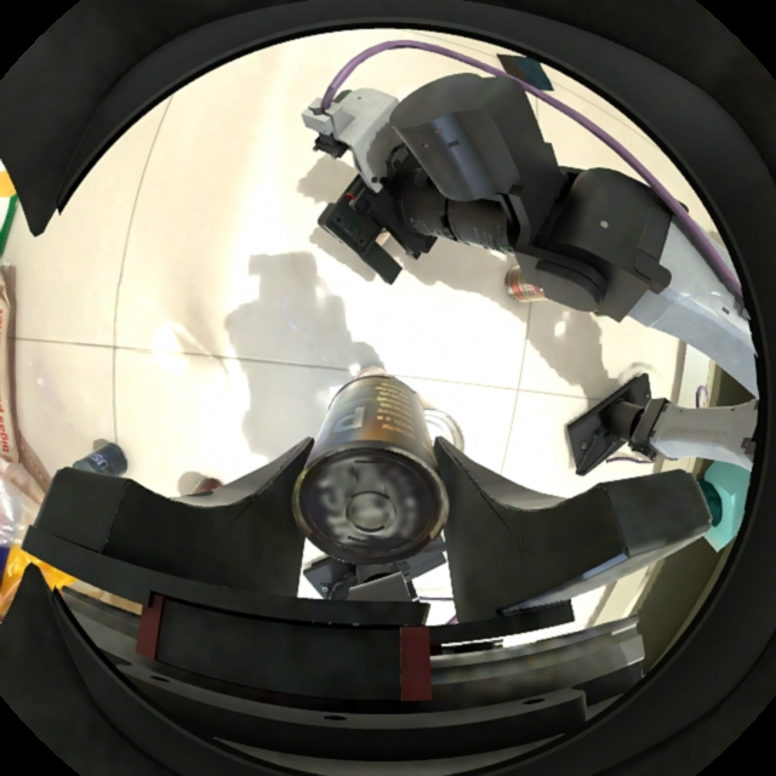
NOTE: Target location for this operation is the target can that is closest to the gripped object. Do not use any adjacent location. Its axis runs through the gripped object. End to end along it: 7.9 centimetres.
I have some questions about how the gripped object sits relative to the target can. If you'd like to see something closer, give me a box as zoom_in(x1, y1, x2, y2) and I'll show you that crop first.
zoom_in(180, 260, 550, 630)
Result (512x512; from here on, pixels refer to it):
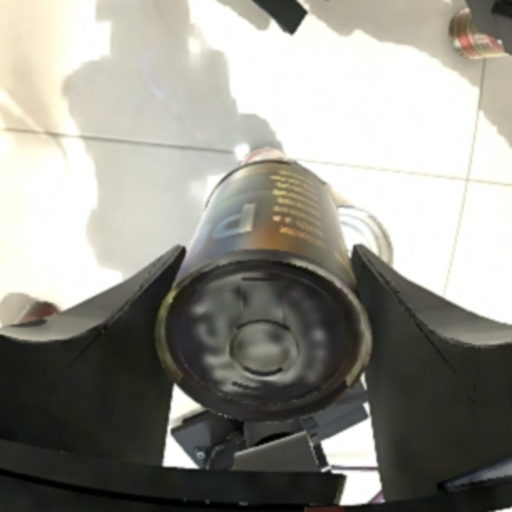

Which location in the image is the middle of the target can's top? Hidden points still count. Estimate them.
[336, 265]

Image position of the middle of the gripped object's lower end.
[271, 224]

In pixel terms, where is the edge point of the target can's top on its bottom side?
[334, 320]

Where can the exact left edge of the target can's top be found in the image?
[275, 269]

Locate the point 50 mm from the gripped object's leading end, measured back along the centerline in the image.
[267, 291]

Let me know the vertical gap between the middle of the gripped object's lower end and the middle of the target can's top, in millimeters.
8 mm

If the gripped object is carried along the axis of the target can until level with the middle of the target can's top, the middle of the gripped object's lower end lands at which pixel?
[268, 219]

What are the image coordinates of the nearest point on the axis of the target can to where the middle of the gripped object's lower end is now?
[342, 271]

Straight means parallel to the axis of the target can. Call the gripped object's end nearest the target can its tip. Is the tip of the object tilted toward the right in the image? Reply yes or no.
yes

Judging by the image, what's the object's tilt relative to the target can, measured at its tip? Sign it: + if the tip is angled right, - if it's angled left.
9°

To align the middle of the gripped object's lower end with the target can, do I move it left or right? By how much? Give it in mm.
Right, 29 mm

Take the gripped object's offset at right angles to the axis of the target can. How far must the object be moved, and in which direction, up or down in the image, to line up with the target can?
22 mm down

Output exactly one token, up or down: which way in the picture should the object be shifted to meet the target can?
down

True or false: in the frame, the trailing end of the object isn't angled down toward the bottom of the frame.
False

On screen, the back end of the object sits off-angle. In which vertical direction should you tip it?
Up
